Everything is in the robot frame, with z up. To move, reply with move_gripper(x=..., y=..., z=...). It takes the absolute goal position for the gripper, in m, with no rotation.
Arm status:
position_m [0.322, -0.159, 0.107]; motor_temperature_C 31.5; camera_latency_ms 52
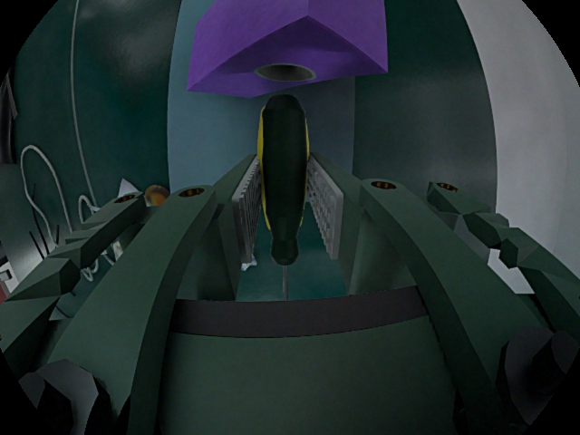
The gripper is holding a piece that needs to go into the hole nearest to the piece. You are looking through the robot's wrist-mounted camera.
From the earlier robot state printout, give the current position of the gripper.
[0.322, -0.159, 0.107]
